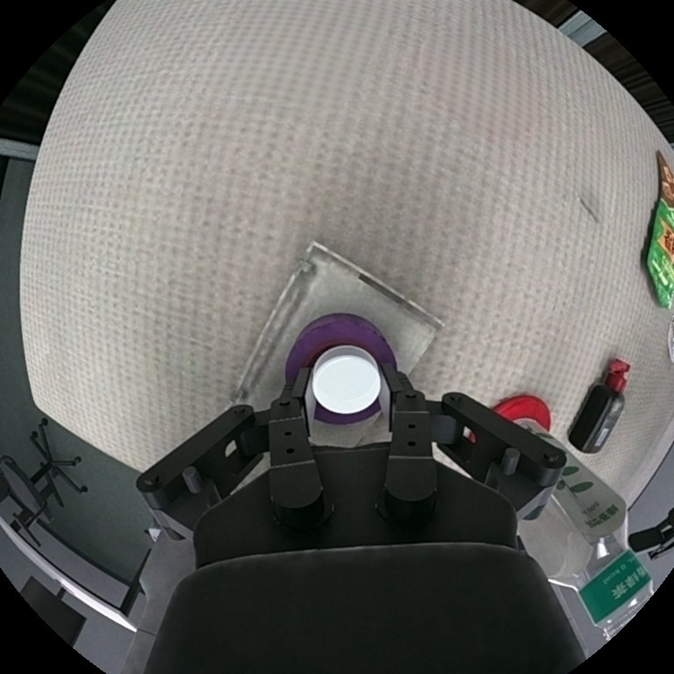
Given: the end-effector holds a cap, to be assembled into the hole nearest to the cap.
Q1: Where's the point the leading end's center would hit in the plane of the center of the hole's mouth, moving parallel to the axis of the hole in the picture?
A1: (345, 372)

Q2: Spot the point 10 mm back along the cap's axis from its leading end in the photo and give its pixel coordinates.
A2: (346, 384)

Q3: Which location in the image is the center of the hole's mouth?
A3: (341, 378)

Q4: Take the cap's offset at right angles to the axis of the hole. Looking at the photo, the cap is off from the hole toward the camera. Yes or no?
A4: Yes

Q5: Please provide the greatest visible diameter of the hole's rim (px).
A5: 72 px

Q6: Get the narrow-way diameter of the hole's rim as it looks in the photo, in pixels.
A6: 65 px

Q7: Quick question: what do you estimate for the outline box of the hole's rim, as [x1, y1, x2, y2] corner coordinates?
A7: [305, 343, 377, 408]

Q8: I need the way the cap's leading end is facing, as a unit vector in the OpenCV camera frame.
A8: [-0.01, -0.38, 0.92]

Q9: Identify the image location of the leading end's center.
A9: (345, 375)

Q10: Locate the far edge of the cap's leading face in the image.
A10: (347, 401)

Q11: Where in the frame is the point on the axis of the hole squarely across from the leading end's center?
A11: (341, 381)
